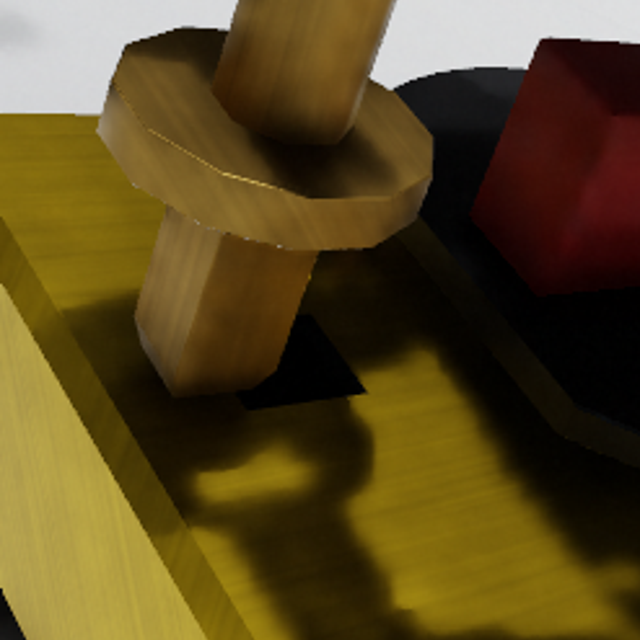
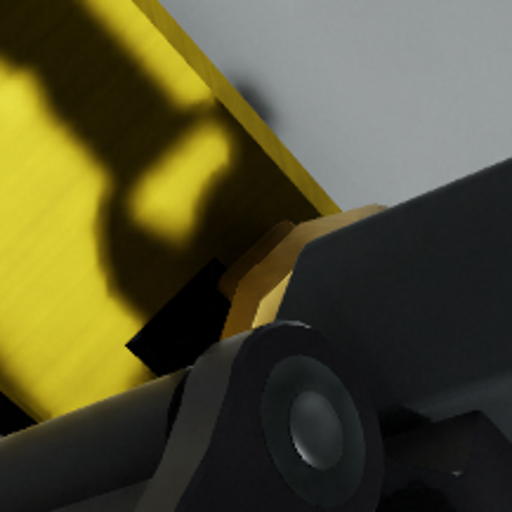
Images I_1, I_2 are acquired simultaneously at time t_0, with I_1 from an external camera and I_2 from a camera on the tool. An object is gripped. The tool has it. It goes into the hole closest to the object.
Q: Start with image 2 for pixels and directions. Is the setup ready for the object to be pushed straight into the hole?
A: No. Shift the object 5.9 mm left and 6.0 mm toward the bottom of the picture. Then push it straight in.
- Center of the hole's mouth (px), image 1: x=280, y=359
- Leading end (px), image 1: x=197, y=368
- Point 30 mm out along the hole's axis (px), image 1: x=375, y=83
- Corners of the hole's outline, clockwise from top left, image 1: x=199, y=328, x=307, y=317, x=359, y=390, x=250, y=406
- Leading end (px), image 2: x=270, y=275
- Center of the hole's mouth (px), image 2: x=210, y=340
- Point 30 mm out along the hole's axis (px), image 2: x=328, y=459
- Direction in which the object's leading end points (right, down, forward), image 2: [-0.42, -0.33, 0.84]
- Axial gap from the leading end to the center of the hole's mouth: 1.0 mm
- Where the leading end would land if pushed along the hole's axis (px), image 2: x=267, y=273
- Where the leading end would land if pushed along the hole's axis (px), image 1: x=194, y=377
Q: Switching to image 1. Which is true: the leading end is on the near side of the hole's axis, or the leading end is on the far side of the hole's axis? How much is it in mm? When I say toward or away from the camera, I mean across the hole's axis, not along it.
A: Near side, 5.5 mm
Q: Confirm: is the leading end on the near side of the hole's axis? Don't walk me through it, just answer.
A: Yes
